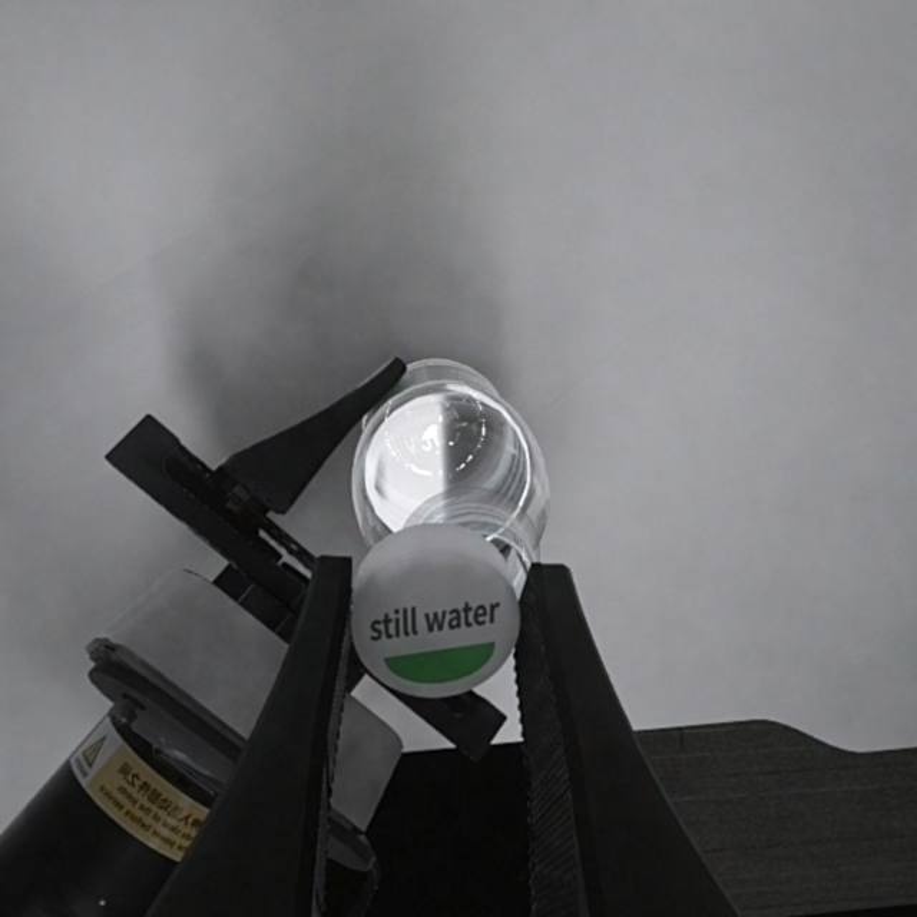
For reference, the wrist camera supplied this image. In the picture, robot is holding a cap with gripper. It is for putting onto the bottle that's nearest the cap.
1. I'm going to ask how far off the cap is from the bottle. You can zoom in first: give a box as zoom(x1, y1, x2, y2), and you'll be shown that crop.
zoom(180, 400, 580, 800)
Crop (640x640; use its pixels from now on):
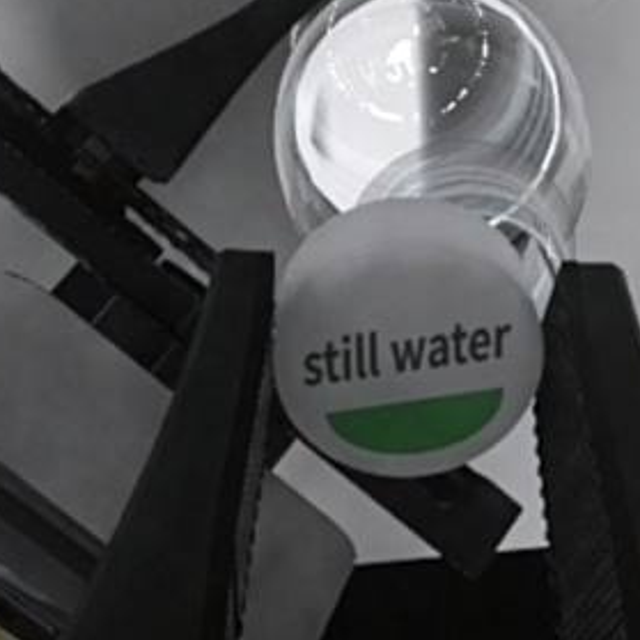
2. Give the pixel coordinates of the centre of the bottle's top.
[473, 302]
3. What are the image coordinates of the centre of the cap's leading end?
[405, 313]
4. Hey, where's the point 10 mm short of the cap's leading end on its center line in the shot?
[409, 357]
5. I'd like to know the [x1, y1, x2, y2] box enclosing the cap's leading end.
[276, 195, 531, 422]
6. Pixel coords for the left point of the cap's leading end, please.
[278, 335]
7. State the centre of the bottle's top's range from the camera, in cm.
14.6 cm
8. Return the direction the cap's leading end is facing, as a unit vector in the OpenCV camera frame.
[-0.08, -0.32, 0.94]
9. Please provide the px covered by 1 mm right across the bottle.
8.0
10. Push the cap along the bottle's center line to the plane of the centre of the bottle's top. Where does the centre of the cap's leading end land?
[404, 306]
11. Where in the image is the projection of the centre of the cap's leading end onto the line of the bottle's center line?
[475, 308]
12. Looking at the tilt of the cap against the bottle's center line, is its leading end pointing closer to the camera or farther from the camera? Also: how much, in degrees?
6° closer
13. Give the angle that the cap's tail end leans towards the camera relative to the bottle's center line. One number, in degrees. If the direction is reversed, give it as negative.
-6
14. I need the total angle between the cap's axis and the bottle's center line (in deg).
6
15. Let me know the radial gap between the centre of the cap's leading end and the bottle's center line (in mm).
9
